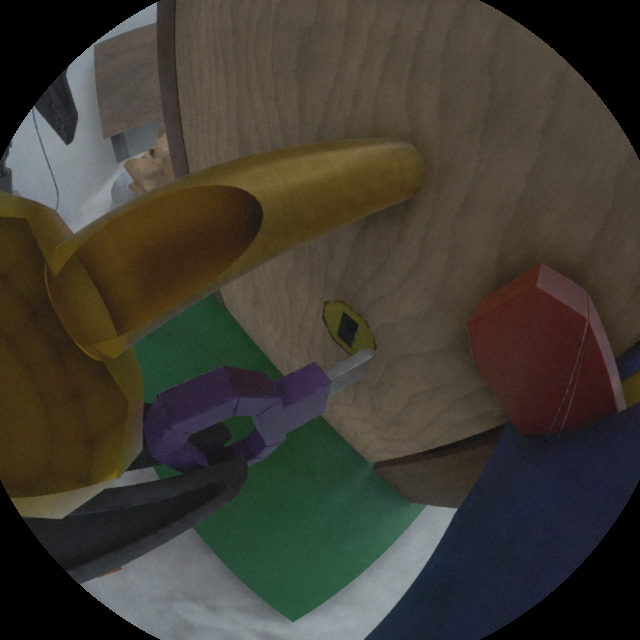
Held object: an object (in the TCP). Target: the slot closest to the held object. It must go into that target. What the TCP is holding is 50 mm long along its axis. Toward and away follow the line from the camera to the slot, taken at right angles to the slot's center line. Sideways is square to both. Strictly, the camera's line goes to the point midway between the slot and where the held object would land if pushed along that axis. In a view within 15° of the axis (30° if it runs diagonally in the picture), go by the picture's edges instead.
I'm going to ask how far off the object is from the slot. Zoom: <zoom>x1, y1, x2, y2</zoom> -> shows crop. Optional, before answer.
<zoom>260, 290, 480, 510</zoom>
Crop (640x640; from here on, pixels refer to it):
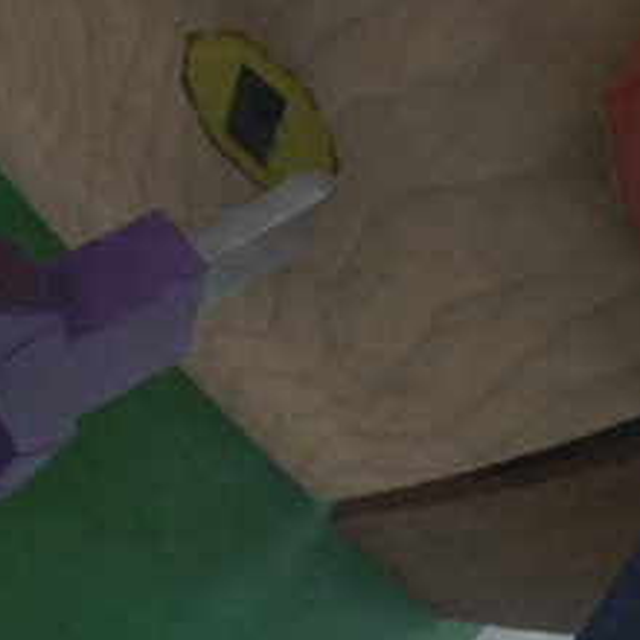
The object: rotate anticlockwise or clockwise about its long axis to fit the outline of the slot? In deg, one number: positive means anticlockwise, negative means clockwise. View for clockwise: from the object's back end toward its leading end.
-9.8
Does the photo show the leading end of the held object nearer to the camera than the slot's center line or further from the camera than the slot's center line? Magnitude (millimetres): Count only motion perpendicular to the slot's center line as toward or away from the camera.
4.9 mm nearer
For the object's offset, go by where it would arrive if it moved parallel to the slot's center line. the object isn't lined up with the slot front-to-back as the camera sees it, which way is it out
forward, toward the camera
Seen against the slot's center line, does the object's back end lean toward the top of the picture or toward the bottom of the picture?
Up
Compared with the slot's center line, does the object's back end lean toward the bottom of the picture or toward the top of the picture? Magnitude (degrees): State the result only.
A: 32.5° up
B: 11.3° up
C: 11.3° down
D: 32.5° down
B
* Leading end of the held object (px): (323, 201)
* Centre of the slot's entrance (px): (253, 118)
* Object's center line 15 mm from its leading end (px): (178, 285)
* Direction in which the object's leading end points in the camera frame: [0.82, -0.34, 0.46]
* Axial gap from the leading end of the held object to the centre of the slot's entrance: 3.0 mm
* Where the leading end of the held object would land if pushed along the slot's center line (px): (345, 180)
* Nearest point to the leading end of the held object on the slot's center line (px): (231, 136)
